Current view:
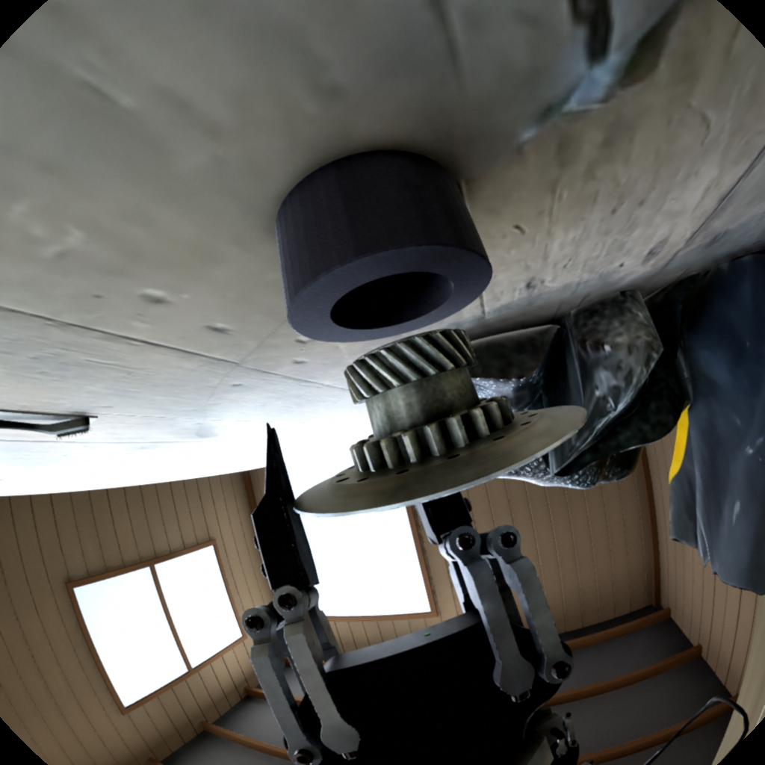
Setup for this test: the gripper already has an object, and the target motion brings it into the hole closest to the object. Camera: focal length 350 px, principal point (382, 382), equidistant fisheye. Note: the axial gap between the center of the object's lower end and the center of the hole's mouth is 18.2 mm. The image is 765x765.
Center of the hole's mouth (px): (392, 304)
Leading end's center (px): (404, 348)
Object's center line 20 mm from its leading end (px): (421, 400)
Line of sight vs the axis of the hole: 67 deg
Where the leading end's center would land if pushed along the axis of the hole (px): (392, 304)
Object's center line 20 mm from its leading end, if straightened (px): (417, 401)
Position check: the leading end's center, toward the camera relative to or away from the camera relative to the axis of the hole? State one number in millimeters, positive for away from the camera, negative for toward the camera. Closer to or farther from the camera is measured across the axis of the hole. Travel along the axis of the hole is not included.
0.2
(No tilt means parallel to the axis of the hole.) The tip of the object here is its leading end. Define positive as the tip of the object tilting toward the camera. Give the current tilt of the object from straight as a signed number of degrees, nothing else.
5
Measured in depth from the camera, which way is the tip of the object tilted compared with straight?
Toward the camera
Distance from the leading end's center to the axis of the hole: 0.2 mm
